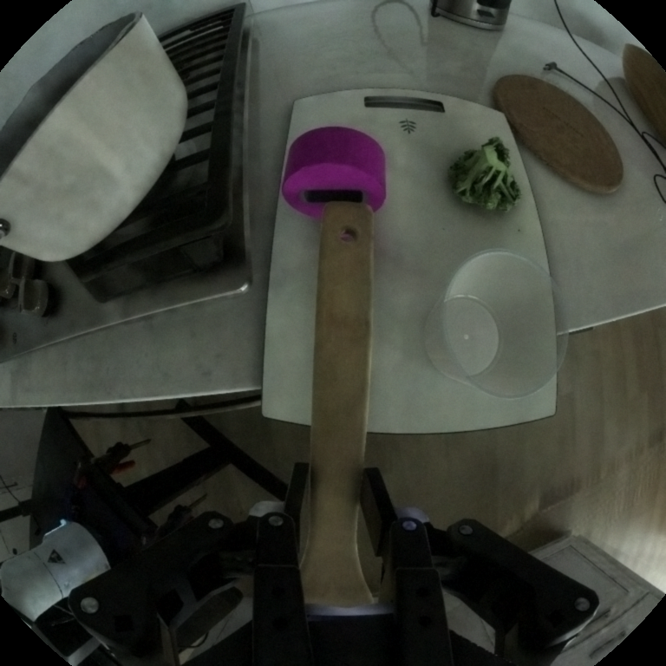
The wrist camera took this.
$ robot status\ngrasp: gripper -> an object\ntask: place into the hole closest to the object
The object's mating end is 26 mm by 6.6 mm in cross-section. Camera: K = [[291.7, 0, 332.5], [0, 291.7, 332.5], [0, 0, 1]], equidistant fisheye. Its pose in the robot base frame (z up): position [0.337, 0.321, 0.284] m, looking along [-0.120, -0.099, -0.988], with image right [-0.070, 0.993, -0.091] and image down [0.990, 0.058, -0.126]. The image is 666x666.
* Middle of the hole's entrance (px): [333, 196]
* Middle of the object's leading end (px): [348, 203]
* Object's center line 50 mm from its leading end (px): [344, 296]
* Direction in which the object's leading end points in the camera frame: [0.05, -0.99, 0.13]
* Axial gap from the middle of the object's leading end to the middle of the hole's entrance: 7 mm
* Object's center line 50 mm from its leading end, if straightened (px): [342, 296]
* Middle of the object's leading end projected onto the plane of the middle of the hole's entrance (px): [349, 193]
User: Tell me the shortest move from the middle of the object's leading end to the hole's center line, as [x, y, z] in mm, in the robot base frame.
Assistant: [0.0, -8.5, -3.2]
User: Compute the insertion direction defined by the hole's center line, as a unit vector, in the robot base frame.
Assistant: [-1.00, 0.00, 0.00]
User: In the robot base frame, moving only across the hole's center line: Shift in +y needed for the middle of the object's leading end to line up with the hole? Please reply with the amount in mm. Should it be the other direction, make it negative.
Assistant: -8
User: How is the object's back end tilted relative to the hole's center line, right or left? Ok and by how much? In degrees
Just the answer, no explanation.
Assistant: Right, 1 degree
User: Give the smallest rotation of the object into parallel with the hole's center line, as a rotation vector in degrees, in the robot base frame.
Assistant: [0, 0, -1]
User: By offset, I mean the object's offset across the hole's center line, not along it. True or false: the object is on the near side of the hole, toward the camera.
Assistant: True
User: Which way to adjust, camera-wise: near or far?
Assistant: Far.
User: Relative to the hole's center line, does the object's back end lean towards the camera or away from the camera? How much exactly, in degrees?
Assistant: 0 degrees
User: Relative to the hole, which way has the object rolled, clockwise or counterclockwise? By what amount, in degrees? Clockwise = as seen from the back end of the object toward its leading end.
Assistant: Clockwise, 7 degrees
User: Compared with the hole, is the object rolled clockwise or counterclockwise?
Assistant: Clockwise
